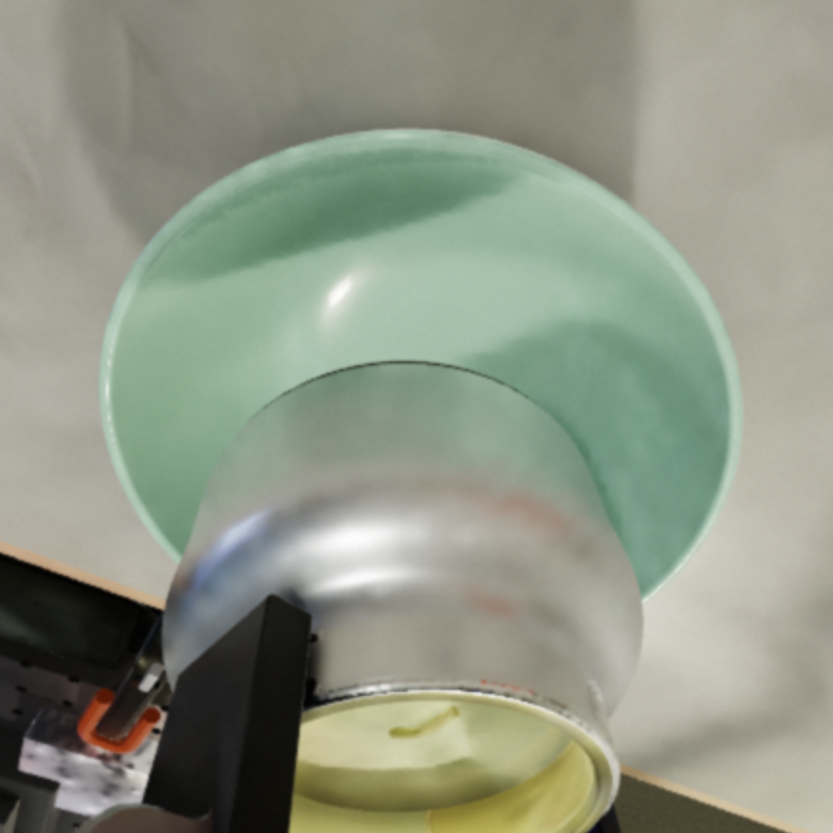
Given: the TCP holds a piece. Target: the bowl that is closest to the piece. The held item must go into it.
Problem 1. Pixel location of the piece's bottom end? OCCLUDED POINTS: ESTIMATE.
[401, 521]

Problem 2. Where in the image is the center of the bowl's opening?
[412, 475]

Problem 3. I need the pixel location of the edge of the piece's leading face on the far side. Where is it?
[384, 638]

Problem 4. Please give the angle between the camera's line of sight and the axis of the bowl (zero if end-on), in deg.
38°

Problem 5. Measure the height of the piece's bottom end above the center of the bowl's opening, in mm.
19 mm

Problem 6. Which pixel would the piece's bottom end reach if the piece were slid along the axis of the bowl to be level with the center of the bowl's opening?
[409, 469]

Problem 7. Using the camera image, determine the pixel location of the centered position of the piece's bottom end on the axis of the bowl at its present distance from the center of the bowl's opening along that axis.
[404, 527]

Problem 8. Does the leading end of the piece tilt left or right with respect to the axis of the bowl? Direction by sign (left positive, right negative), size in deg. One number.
8

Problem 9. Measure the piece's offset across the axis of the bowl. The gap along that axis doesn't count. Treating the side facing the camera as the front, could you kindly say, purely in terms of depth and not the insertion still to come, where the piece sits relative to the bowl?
In front of it

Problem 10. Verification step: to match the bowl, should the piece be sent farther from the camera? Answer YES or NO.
YES

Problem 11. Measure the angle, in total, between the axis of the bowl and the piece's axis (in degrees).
8°
